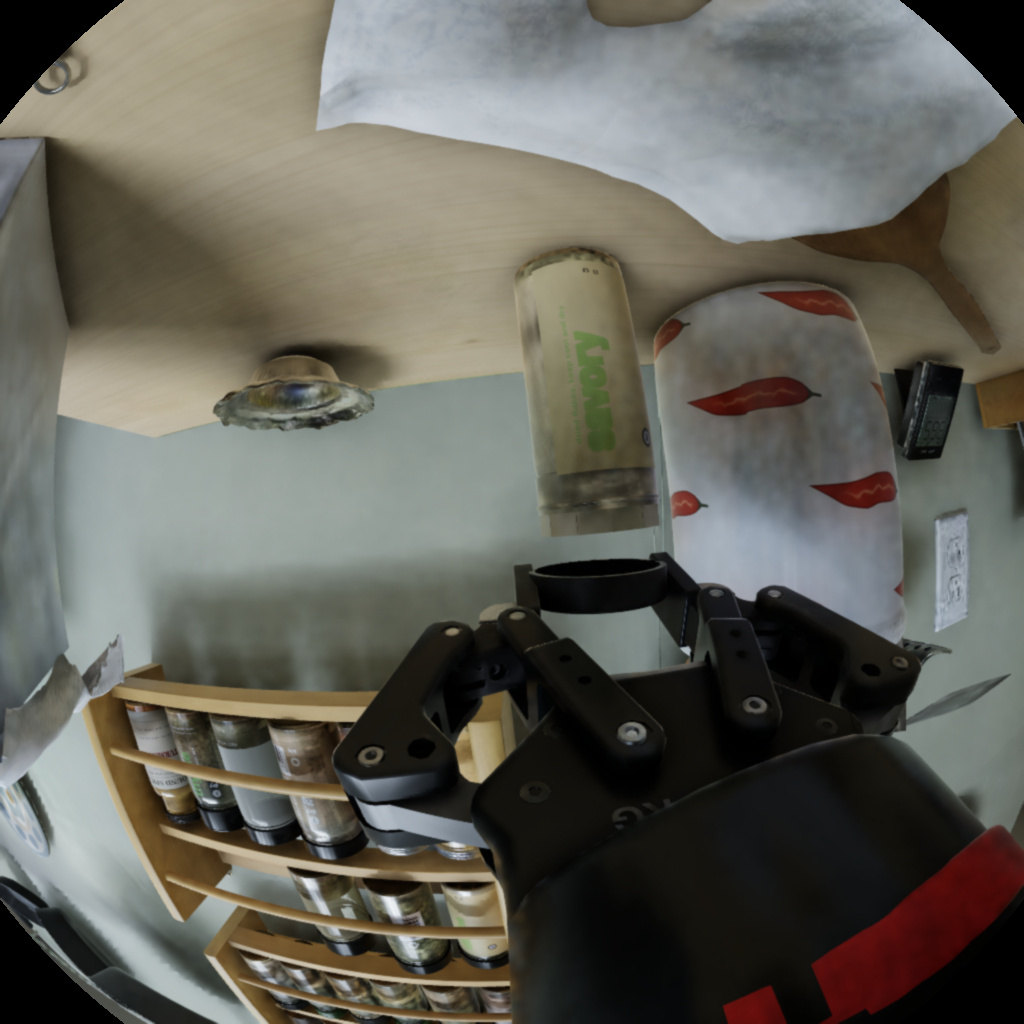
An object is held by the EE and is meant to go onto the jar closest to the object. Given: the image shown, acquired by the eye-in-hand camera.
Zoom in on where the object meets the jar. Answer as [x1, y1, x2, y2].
[460, 450, 690, 680]
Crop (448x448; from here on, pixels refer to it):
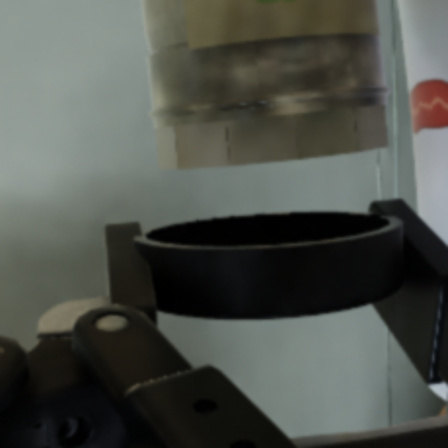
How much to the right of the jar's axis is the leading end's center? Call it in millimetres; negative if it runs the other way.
-2.6
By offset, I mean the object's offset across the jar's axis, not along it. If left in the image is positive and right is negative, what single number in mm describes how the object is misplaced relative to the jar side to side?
+2.6 mm
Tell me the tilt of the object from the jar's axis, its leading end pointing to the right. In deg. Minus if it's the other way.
2.2
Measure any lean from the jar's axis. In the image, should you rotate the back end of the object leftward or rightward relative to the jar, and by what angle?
Rightward, 2.2°
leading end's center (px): x=267, y=227
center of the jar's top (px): x=275, y=156
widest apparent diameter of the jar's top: 229 px
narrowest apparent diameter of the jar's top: 10 px
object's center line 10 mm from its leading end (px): x=269, y=280
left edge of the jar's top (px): x=160, y=167
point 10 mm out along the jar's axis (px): x=279, y=208
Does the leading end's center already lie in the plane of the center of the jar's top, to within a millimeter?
no
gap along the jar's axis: 12.8 mm
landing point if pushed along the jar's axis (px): x=261, y=159
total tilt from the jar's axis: 2.2°
